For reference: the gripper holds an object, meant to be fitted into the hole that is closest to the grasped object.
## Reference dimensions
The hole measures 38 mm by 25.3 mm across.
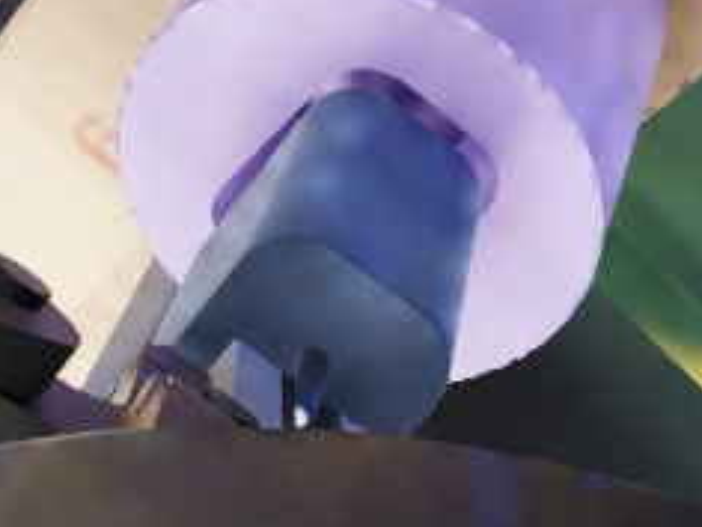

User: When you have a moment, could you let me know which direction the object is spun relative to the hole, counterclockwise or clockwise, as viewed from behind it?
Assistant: Counterclockwise
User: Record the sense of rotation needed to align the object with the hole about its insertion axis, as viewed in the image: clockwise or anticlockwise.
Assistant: clockwise
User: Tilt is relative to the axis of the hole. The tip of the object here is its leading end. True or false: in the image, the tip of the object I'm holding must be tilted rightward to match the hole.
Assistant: True
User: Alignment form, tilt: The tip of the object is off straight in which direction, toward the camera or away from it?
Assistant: The tip is off straight by 19° away from the camera.
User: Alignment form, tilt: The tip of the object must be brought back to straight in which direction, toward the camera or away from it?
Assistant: The tip must be brought back 19° toward the camera.
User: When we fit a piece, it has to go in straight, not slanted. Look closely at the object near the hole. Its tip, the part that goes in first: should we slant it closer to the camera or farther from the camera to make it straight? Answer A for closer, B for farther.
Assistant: A
